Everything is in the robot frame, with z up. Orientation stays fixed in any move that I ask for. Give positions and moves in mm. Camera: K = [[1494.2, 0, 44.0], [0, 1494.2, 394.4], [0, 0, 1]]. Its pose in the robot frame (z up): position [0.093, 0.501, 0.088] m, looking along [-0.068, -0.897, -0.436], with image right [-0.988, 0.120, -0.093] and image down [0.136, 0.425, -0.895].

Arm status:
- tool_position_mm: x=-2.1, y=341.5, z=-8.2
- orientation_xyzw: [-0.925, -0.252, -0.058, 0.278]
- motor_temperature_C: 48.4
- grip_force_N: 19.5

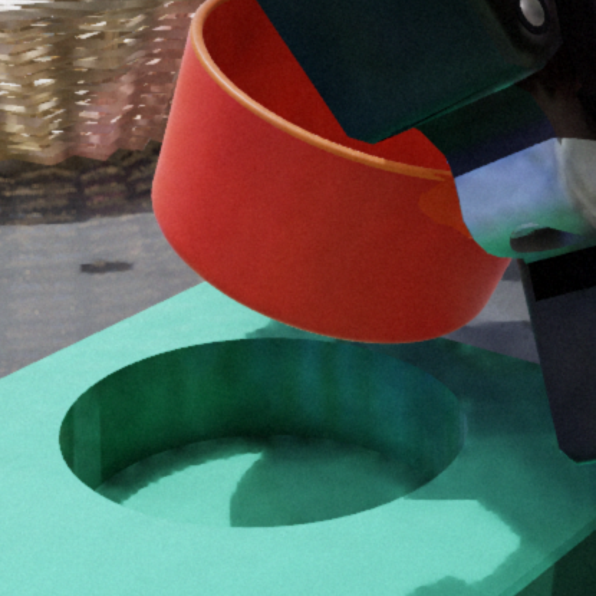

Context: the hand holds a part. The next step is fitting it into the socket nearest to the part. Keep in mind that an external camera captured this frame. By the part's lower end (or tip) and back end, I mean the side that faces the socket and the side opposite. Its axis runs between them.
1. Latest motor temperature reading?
48.4 C
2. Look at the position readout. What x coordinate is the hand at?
-2.1 mm
